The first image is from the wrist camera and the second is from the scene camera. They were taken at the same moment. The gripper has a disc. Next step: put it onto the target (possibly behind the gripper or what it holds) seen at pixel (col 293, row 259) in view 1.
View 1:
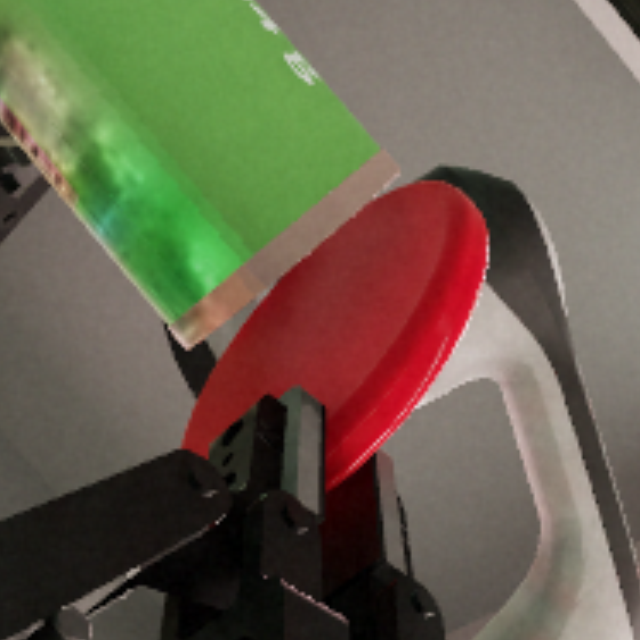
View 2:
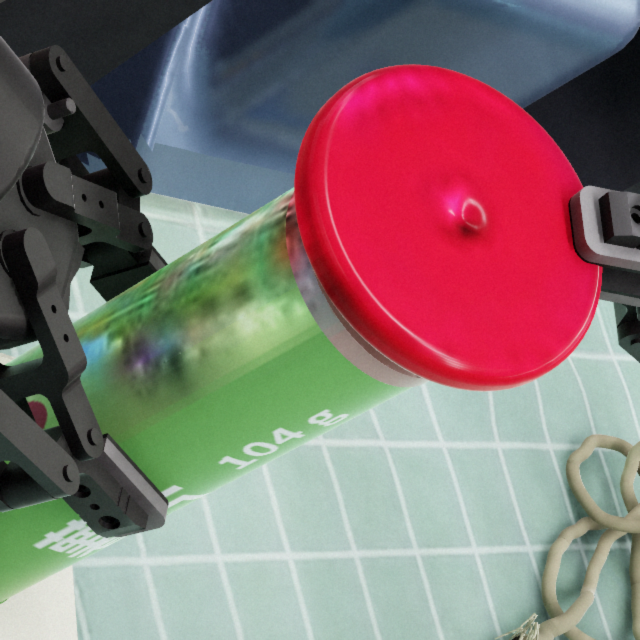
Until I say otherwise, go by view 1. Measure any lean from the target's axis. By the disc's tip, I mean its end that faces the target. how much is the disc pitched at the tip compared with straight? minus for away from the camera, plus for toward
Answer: +14°
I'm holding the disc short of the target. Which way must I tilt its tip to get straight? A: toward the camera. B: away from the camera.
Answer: B
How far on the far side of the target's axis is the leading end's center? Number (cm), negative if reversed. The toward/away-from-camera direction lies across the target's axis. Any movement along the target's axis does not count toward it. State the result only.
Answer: -0.5
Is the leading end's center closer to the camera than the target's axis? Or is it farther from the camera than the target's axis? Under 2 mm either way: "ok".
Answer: closer
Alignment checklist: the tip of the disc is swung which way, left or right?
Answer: left
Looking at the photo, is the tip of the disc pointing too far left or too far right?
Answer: It's pointing too far left.
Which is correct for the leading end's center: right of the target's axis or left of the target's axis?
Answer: left
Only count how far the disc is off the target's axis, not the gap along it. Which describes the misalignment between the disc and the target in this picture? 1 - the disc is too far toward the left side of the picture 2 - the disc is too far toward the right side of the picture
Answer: 1
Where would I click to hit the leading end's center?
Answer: (305, 330)
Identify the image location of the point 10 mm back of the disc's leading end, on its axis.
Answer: (335, 355)
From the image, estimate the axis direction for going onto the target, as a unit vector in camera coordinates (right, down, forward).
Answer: [-0.64, -0.76, -0.08]
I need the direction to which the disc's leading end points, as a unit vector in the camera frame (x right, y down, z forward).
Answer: [-0.72, -0.62, -0.32]
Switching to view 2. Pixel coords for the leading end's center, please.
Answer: (441, 233)
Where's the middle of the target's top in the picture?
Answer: (388, 267)
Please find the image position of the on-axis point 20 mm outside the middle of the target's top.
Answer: (440, 237)
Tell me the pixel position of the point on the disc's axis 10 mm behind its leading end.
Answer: (460, 218)
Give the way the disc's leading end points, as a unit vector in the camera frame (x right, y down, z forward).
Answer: [-0.49, 0.39, 0.78]
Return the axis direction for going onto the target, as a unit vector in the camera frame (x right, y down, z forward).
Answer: [-0.71, 0.40, 0.59]
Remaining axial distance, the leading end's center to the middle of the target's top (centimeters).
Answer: 1.5 cm
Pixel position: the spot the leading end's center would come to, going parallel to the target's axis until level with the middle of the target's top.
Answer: (404, 254)
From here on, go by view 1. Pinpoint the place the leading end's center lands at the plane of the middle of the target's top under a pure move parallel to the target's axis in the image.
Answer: (265, 284)
